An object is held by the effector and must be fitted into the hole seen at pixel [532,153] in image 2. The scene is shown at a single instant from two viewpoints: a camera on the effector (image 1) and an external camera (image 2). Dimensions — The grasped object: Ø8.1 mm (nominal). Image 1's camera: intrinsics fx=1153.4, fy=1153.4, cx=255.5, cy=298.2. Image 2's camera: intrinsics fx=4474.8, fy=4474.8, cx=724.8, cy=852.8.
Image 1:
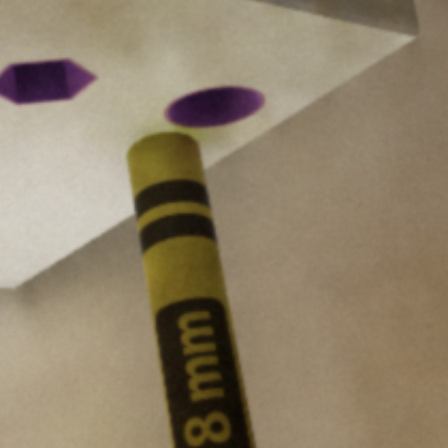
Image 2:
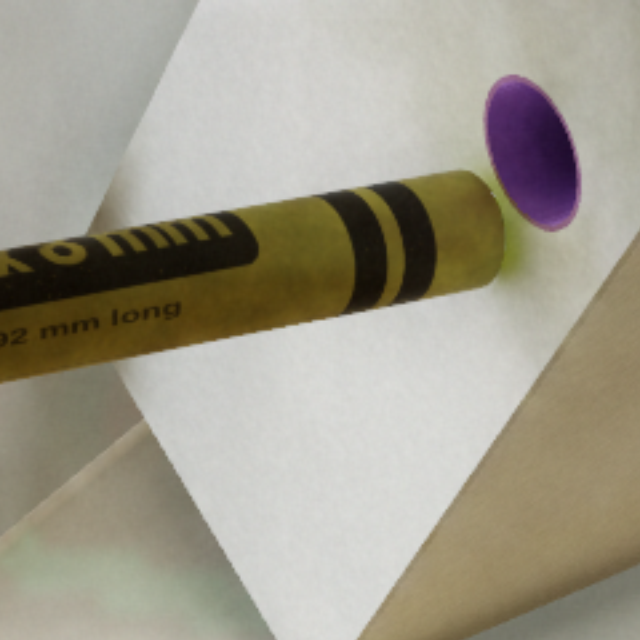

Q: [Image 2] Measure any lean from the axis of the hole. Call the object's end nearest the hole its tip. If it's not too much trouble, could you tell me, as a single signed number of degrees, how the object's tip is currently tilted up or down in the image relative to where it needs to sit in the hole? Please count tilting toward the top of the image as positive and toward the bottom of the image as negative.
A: -8°
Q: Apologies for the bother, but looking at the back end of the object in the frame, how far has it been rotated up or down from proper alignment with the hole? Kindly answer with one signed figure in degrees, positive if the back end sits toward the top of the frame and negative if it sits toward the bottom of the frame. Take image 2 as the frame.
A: +8°
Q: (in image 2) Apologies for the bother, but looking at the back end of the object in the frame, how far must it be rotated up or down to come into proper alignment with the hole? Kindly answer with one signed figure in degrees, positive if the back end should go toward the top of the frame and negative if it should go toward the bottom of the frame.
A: -8°
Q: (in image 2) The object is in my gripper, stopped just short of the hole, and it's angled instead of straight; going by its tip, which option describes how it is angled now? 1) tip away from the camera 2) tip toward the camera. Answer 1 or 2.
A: 1
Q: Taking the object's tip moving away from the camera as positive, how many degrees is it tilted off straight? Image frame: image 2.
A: 6°
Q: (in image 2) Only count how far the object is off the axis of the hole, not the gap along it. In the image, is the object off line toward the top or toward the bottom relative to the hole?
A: Toward the bottom
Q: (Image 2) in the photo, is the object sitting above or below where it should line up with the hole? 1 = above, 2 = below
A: 2
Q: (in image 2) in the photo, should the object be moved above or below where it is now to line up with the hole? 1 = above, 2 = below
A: 1
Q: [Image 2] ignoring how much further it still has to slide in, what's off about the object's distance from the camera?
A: it's too far
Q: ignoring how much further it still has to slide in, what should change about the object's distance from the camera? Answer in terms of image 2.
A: make it closer
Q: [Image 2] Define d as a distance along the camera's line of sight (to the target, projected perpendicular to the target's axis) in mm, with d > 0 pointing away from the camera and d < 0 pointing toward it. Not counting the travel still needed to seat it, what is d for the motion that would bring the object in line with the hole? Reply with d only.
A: -9.1
